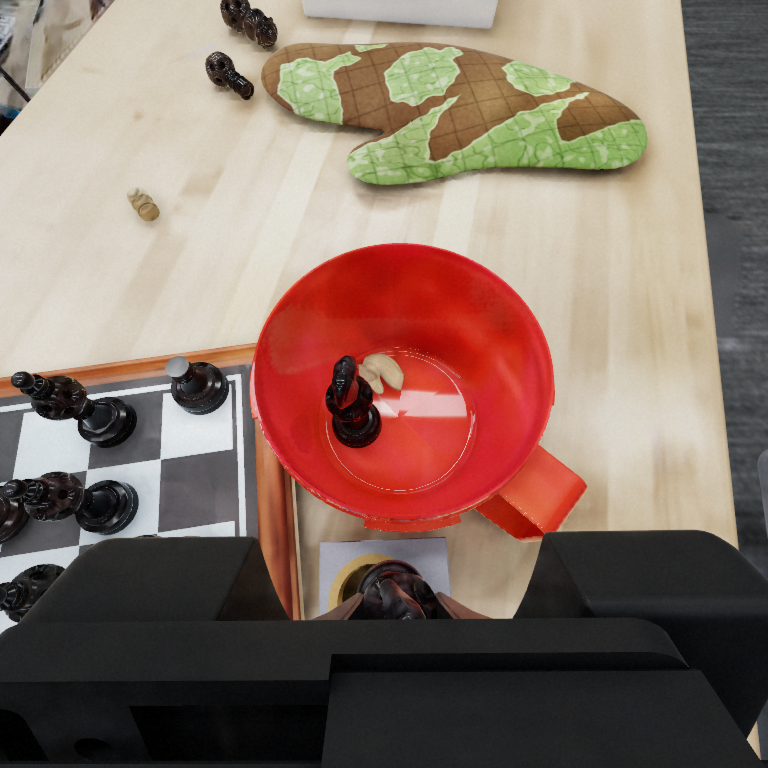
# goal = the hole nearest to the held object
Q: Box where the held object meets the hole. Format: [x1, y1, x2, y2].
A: [300, 470, 510, 680]
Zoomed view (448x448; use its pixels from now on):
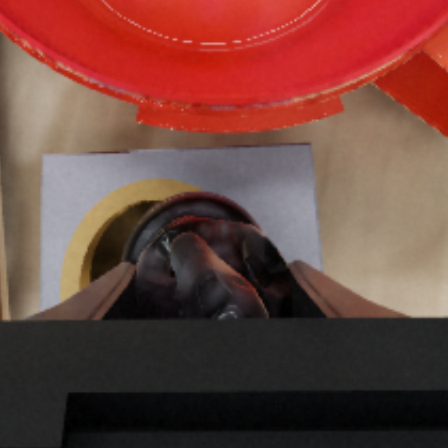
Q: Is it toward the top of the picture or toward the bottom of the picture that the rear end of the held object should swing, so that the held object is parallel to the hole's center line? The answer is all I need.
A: up
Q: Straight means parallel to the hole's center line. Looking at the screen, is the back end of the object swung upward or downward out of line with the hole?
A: downward
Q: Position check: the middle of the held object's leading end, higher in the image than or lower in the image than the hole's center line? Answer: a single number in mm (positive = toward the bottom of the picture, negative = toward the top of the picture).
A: -2
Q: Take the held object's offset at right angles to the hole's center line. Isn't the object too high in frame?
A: Yes
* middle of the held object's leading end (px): x=197, y=275
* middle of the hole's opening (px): x=158, y=283
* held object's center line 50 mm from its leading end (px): x=211, y=308
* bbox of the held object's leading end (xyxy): [119, 191, 274, 364]
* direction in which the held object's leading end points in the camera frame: [-0.02, 0.37, 0.93]
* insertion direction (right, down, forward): [0.00, 0.40, 0.92]
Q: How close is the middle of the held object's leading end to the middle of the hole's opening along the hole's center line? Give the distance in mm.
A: Can't tell exactly from nearly end-on: probably 1 to 22 mm. A look from the side would help.
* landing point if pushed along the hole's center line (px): x=197, y=274
